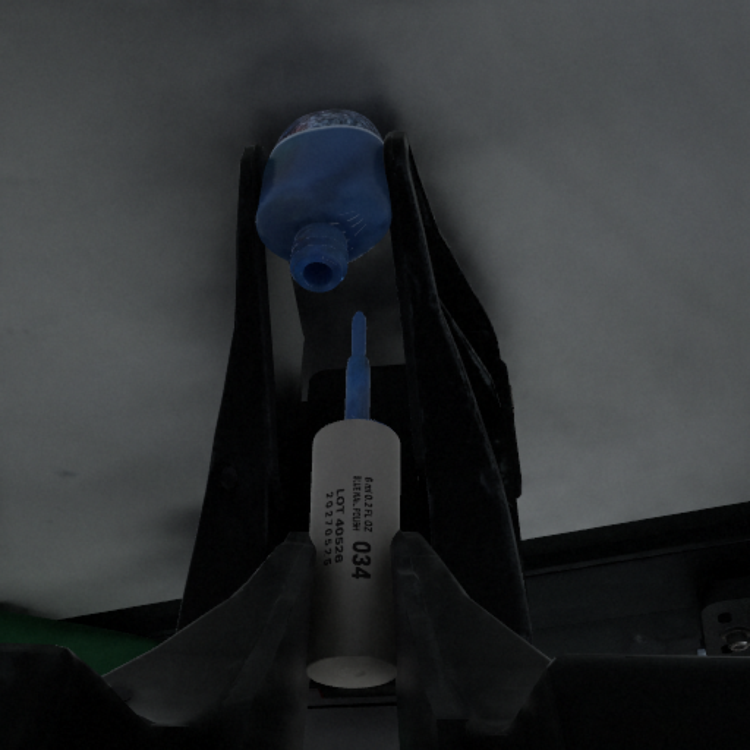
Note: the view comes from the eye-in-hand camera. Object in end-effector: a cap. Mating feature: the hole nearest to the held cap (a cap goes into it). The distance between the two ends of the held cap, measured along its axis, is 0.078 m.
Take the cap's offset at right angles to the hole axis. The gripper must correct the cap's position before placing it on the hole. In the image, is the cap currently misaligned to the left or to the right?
To the right
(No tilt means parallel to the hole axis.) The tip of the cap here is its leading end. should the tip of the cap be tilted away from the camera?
yes
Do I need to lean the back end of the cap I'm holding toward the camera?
Yes.
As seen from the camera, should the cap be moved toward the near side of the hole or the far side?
near
